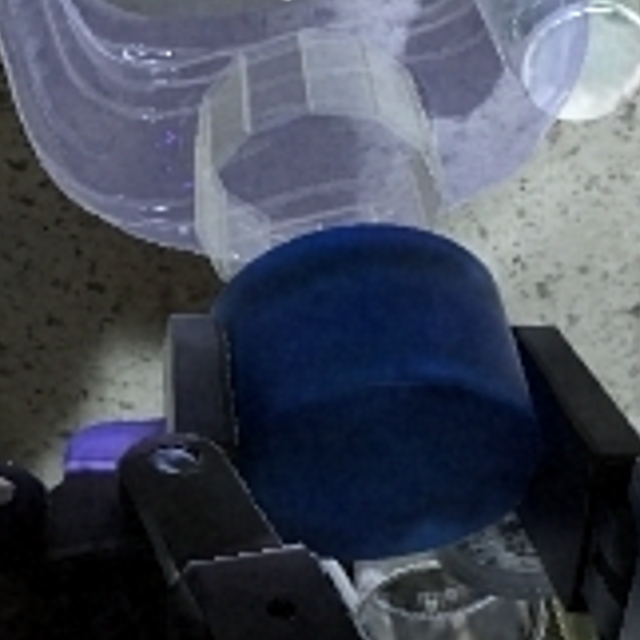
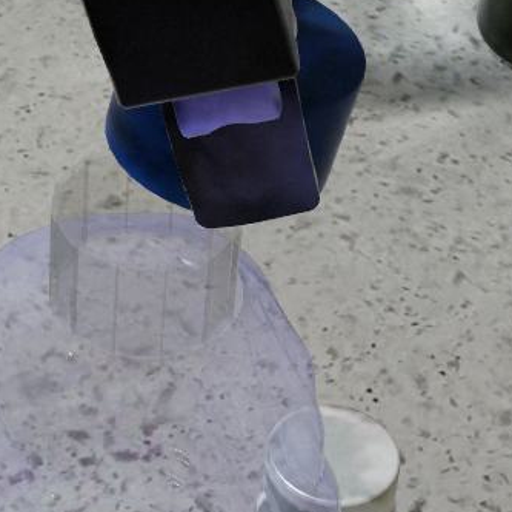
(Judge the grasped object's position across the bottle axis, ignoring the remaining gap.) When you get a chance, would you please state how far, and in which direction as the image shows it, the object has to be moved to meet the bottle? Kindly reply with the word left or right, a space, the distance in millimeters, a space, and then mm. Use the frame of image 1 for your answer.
left 2.0 mm
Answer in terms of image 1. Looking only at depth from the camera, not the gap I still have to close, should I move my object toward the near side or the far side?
Toward the near side.
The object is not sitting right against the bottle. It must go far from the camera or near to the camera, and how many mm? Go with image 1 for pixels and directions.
Near to the camera, by 12.7 mm.
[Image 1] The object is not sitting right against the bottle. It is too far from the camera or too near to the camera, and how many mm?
Too far from the camera, by 12.7 mm.
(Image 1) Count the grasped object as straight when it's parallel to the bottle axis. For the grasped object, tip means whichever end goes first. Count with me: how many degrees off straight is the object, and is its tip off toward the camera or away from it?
11 degrees, toward the camera.
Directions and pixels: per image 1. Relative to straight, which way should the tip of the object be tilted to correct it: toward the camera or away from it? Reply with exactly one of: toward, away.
away
